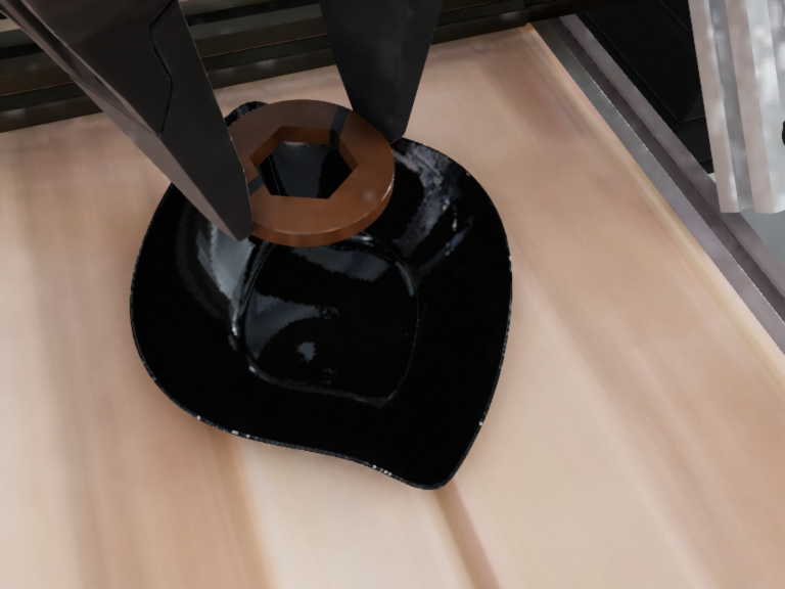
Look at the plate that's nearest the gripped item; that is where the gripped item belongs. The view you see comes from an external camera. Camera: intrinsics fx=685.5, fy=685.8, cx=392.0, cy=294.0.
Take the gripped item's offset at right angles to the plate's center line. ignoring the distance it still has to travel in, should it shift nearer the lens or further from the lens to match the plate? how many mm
nearer the lens, 6.5 mm

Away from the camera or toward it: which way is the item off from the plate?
away

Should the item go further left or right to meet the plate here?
right

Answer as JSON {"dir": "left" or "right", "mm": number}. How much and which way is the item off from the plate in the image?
{"dir": "left", "mm": 4.4}

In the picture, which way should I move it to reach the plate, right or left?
right
